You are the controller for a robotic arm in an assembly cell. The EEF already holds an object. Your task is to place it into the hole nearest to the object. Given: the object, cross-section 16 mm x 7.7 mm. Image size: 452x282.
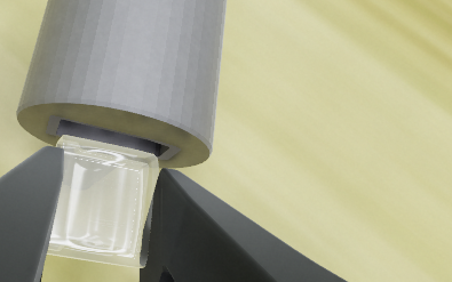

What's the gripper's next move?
Tilt the object's back end 3 degrees left, pivoting on its leading end. Turn it 5 degrees counterclockwise, as seen from its back end. Shift the object 1.5 mm to the far side. Then guide it straight in.
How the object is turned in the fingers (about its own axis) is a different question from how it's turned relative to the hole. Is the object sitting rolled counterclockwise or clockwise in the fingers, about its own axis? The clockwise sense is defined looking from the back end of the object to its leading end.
clockwise
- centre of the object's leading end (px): (107, 147)
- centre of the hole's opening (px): (111, 139)
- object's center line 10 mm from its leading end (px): (98, 212)
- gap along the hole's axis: 1.7 mm
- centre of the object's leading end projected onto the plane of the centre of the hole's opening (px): (109, 136)
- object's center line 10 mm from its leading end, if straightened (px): (95, 211)
